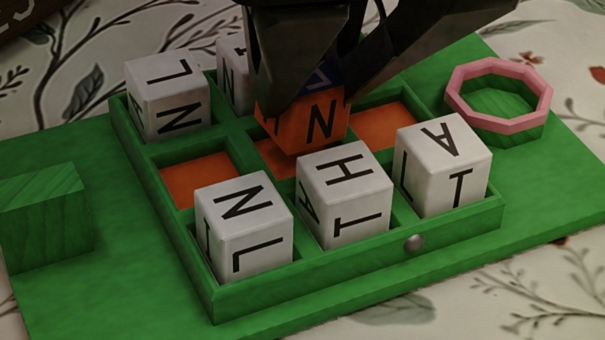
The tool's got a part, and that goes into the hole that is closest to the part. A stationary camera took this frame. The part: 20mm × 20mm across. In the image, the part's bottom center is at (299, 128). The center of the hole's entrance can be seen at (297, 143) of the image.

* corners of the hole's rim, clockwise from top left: (244, 130), (316, 109), (351, 157), (277, 180)
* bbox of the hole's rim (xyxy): [244, 109, 351, 180]
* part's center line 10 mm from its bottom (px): (303, 101)
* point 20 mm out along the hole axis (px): (298, 90)
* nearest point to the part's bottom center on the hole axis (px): (297, 128)
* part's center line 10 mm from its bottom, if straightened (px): (299, 102)
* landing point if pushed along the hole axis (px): (298, 144)
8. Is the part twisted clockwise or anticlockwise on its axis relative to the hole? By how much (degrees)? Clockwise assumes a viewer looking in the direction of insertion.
6 deg anticlockwise
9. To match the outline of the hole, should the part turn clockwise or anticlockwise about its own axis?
clockwise
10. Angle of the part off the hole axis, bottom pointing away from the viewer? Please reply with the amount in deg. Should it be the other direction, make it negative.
-2
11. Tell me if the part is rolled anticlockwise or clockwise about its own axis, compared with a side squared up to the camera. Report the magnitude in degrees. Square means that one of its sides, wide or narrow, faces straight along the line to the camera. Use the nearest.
35 deg anticlockwise
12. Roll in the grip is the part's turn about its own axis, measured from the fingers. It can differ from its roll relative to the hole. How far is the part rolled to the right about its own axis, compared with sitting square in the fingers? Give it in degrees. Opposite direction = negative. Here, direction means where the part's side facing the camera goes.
13
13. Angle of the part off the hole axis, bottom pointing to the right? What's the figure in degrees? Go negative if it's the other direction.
-5
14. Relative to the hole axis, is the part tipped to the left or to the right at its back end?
right
